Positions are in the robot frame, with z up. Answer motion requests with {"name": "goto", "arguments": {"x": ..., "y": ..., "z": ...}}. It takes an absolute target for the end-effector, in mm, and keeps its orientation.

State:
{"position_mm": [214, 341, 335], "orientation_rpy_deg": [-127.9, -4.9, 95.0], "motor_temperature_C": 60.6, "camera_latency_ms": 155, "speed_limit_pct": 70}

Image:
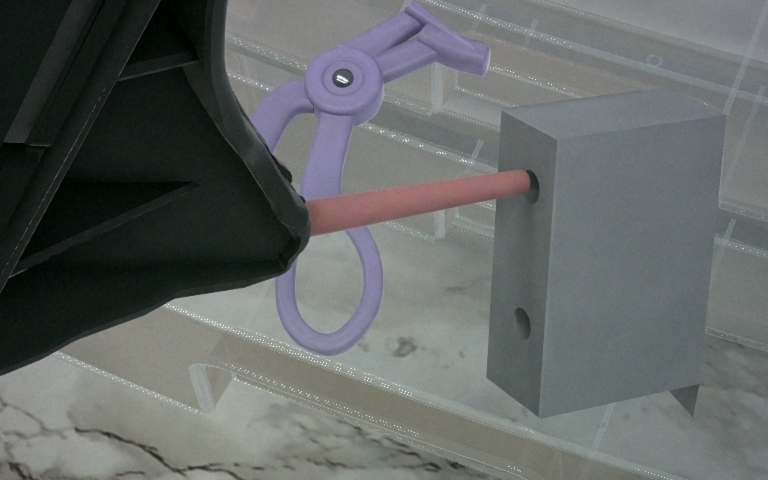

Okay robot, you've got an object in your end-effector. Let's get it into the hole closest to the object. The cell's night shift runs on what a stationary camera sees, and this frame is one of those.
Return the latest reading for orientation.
[-127.9, -4.9, 95.0]

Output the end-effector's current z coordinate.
335
